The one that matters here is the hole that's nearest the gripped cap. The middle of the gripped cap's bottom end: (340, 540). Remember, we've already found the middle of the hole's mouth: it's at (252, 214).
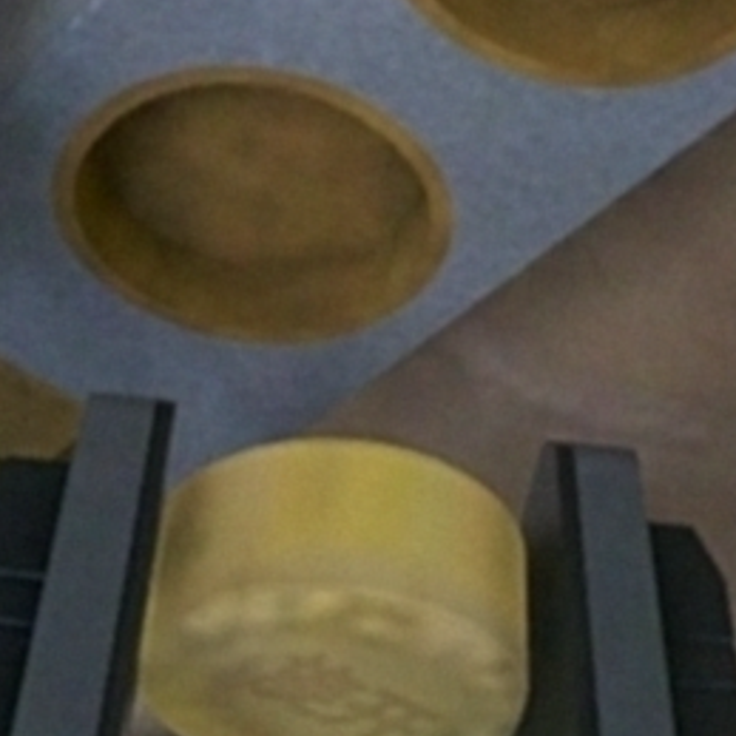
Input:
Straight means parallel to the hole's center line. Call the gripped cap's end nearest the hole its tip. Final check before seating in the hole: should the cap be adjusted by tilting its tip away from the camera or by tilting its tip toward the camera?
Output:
It should be adjusted by tilting its tip 2° away from the camera.

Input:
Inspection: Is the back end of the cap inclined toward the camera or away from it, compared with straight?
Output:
The back end is inclined 2° away from the camera.

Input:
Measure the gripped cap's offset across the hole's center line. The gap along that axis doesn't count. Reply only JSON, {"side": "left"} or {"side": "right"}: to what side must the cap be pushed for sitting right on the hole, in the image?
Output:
{"side": "left"}

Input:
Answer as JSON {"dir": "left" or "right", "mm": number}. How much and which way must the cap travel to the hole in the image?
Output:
{"dir": "left", "mm": 11.3}

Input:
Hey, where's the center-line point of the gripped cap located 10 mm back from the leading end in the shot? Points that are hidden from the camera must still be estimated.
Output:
(329, 652)

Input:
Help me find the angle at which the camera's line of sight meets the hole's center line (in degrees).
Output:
46

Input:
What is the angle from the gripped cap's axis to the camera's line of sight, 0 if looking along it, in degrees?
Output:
57

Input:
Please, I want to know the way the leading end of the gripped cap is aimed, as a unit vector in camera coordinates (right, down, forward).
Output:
[0.02, -0.69, 0.72]

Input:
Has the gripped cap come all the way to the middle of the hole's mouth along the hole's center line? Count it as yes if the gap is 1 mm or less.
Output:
No

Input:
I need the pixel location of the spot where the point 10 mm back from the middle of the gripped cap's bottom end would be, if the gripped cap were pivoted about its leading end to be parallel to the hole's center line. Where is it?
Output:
(328, 648)

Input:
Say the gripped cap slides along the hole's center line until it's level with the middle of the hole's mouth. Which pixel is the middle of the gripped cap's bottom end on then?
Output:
(372, 228)
